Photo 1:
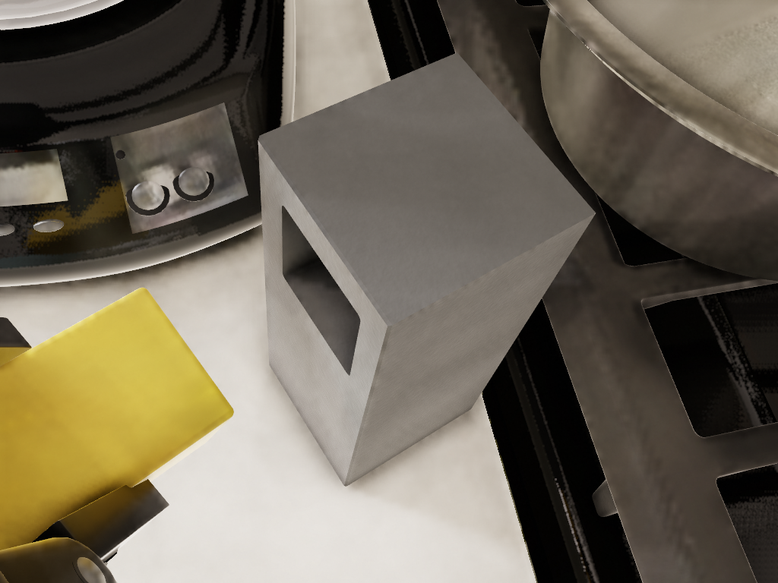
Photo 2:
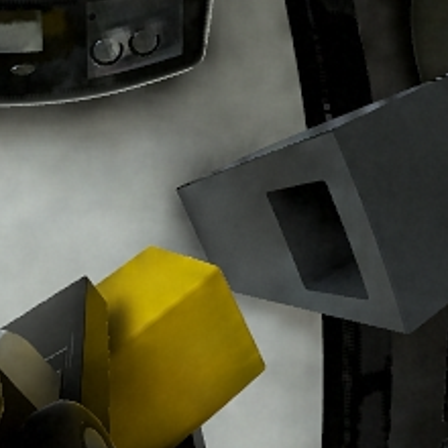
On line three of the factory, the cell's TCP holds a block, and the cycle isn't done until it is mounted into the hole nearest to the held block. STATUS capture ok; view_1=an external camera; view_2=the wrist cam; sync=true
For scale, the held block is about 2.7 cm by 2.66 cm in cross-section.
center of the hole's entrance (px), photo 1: [317, 294]
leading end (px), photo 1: [179, 367]
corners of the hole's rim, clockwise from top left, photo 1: [281, 203], [361, 318], [349, 377], [282, 275]
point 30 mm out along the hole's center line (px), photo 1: [174, 368]
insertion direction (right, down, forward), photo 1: [0.83, -0.44, 0.34]
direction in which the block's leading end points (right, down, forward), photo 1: [0.71, -0.49, 0.50]
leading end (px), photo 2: [208, 303]
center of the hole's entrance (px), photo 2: [314, 241]
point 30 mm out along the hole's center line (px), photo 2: [203, 303]
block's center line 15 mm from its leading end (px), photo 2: [153, 347]
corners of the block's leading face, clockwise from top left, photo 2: [150, 242], [220, 264], [269, 369], [199, 331]
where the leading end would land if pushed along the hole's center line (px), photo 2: [315, 243]
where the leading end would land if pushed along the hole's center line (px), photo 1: [318, 296]

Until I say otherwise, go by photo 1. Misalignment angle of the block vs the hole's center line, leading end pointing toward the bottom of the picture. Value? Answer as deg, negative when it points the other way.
-5

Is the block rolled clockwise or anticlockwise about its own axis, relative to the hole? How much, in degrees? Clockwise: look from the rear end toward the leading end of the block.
14° clockwise

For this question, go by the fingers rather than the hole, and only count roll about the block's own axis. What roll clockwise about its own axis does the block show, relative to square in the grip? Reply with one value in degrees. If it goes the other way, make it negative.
1

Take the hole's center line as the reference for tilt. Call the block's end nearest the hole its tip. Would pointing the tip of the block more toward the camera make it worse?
No
